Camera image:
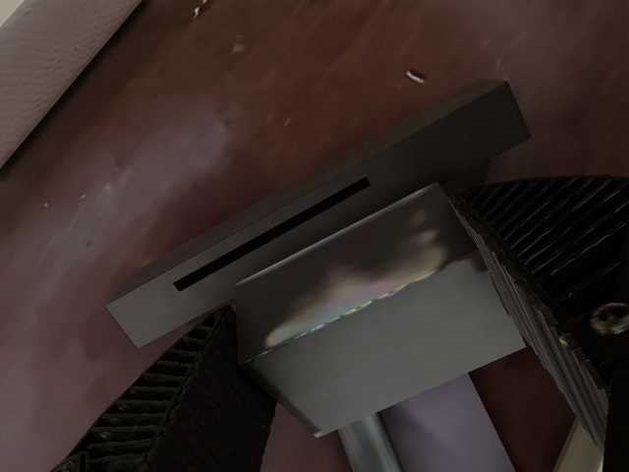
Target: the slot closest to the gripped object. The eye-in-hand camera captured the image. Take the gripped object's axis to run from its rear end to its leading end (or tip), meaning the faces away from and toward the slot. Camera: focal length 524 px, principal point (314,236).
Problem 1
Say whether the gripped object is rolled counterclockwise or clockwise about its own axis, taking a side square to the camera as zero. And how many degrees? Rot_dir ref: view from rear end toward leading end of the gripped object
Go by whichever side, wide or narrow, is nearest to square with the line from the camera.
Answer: counterclockwise, 16°
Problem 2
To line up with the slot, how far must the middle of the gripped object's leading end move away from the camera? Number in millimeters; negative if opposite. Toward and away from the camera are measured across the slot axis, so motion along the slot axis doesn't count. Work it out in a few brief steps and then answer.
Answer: Leading end at (332,237), slot at (269,236)
Gap along the axis ≈ 4.4 mm
Pushed straight in, it lands at (332,231)
Its miss has a component of 8.4 px toward the camera
Scale that way ≈ 3.71 px/mm
Offset = 8.4 / 3.71 = 2.3 mm
So: +2.3
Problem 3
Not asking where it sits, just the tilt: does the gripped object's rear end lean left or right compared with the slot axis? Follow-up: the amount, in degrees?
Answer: right, 8°
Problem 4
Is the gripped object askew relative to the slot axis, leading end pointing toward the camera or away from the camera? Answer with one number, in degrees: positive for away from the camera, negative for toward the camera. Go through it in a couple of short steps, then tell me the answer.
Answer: Leading end at (332,237)
20 mm back along its center line: (346,293)
If it were straight, that would be at (336,266)
The difference has a component of 28.3 px away from the camera
At about 4.31 px/mm, that's 28.3 / 4.31 = 6.6 mm
Its rear end leans asin(6.6 / 20) = 19° that way, so its leading end points toward the camera
So: -19
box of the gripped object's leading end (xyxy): [234, 180, 439, 288]
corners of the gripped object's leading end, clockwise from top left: (234,283), (436,180), (439,186), (238,288)
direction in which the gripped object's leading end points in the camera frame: [-0.13, -0.61, 0.78]
